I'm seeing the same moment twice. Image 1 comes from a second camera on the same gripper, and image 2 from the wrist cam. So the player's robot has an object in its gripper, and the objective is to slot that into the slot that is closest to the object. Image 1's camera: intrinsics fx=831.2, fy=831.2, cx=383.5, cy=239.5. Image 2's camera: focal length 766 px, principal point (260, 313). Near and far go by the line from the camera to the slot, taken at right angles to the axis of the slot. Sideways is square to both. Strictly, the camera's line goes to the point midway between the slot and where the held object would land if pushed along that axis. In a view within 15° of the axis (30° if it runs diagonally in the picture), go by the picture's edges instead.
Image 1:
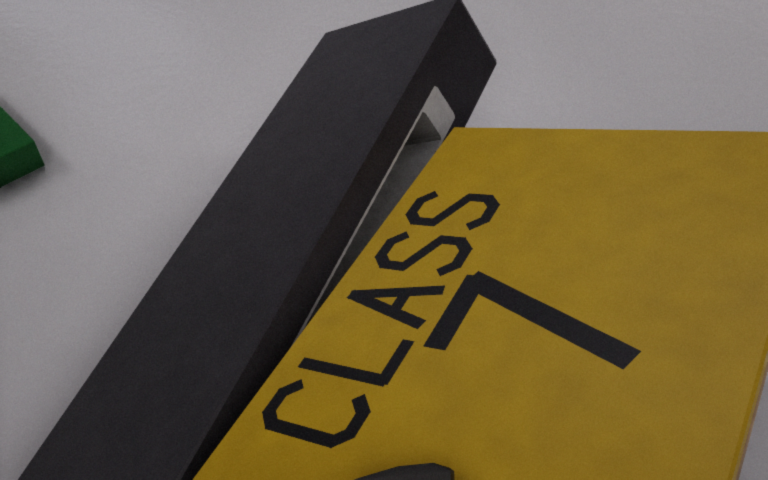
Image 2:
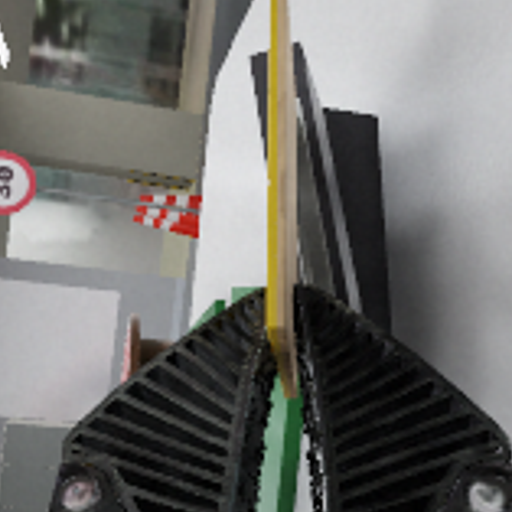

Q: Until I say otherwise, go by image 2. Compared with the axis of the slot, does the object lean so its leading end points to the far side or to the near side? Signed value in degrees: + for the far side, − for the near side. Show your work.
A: If it were straight, the object would be seen about 28° from end-on
It's seen about 24° from end-on
Its rear end leans 28 - 24 = 4° to the near side, so its leading end points to the far side
=> 4
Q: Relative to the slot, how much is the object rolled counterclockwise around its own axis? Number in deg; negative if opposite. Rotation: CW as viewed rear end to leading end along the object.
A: -9
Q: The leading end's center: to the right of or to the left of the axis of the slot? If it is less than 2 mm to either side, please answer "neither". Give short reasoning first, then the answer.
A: Leading end at (290, 246), slot at (312, 249)
Gap along the axis ≈ 4.3 mm
Pushed straight in, it lands at (294, 254)
Its miss has a component of 17.7 px left
Scale that way ≈ 4.24 px/mm
Offset = 17.7 / 4.24 = 4.2 mm
=> Left
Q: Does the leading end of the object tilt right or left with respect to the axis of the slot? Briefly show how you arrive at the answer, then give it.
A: Leading end at (290, 246)
50 mm back along its center line: (276, 127)
If it were straight, that would be at (225, 129)
The difference has a component of 46.3 px right
At about 5.85 px/mm, that's 46.3 / 5.85 = 7.9 mm
Its rear end leans asin(7.9 / 50) = 9° that way, so its leading end points left
=> Left
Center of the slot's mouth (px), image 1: (329, 318)
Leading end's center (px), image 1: (334, 299)
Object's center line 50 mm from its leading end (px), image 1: (765, 369)
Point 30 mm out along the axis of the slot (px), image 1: (527, 321)
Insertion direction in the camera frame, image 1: [-0.76, 0.05, 0.65]
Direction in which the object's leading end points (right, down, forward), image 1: [-0.82, -0.09, 0.56]
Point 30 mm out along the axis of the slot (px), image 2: (282, 189)
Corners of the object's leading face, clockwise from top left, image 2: (284, 113), (296, 113), (298, 399), (284, 399)
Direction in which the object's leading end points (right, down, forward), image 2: [0.08, 0.33, 0.94]
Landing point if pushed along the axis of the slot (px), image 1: (310, 299)
